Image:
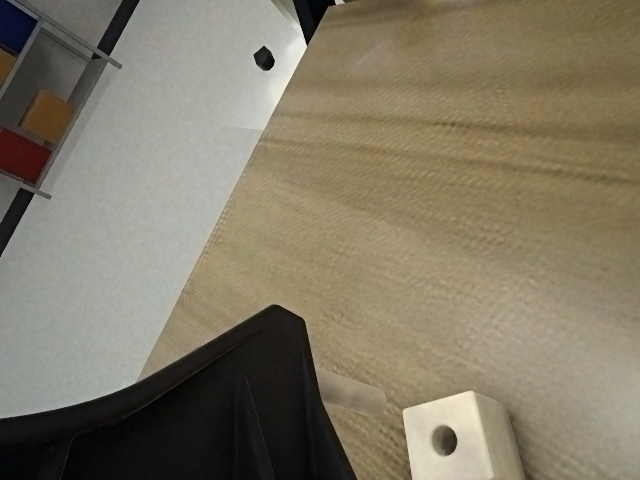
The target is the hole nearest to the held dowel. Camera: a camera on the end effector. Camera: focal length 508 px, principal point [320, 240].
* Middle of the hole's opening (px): [442, 440]
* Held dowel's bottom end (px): [376, 402]
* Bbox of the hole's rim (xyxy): [430, 424, 456, 456]
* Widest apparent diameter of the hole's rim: 31 px
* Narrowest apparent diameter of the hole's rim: 26 px
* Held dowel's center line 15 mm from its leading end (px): [344, 392]
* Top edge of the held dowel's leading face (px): [379, 388]
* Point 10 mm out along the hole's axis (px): [428, 436]
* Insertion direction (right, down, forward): [0.66, 0.38, 0.65]
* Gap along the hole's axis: 0.033 m
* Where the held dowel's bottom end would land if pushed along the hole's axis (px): [429, 418]
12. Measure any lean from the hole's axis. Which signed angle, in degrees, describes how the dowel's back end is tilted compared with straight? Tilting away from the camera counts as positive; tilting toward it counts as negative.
+4°
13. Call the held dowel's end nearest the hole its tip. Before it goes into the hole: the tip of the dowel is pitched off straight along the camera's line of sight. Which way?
Toward the lens
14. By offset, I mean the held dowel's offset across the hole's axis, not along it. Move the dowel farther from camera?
No
